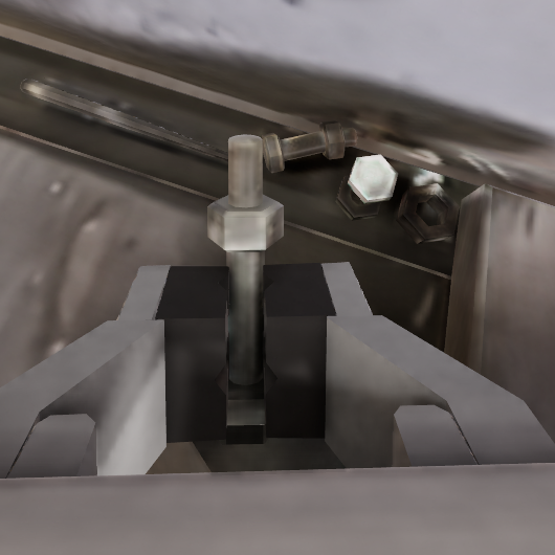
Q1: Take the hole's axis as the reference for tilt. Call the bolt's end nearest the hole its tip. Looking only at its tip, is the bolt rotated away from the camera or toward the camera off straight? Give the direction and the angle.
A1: Away from the camera, 4°
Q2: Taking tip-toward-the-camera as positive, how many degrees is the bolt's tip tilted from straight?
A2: -4 degrees
